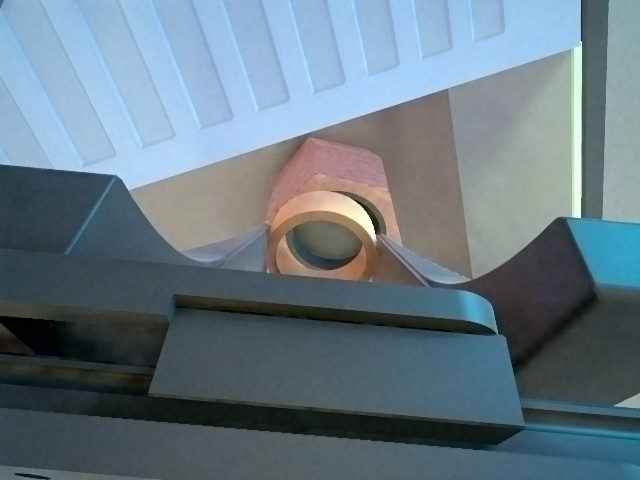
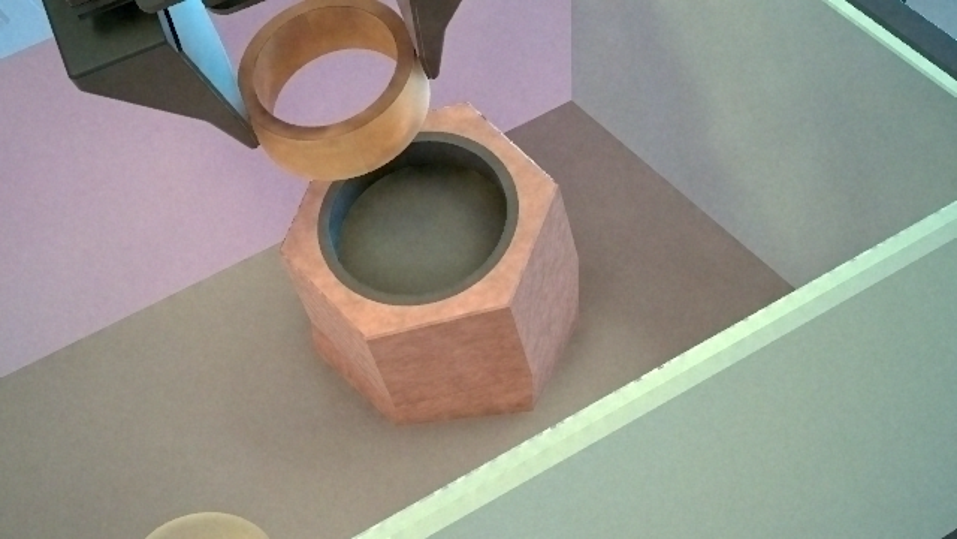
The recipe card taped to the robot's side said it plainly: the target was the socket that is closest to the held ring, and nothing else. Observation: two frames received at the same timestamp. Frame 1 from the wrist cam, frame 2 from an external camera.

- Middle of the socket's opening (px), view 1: (335, 235)
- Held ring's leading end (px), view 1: (322, 237)
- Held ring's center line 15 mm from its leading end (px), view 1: (321, 258)
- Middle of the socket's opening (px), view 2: (417, 216)
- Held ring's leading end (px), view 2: (343, 107)
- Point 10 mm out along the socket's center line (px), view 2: (409, 193)
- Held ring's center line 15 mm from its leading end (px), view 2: (325, 67)
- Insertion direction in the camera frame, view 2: [0.17, 0.51, 0.84]
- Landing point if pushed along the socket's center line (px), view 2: (368, 171)
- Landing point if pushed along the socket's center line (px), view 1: (323, 203)
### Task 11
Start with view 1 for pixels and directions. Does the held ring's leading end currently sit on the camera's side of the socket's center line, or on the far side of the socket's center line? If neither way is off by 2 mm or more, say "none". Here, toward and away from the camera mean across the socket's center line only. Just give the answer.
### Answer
Camera's side
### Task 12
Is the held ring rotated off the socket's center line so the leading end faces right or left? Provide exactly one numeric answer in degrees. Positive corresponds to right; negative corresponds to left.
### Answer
1
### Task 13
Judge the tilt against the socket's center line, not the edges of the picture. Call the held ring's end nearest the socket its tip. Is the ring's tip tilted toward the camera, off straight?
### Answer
No.
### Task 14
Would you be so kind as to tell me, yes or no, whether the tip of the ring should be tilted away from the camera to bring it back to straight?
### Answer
No
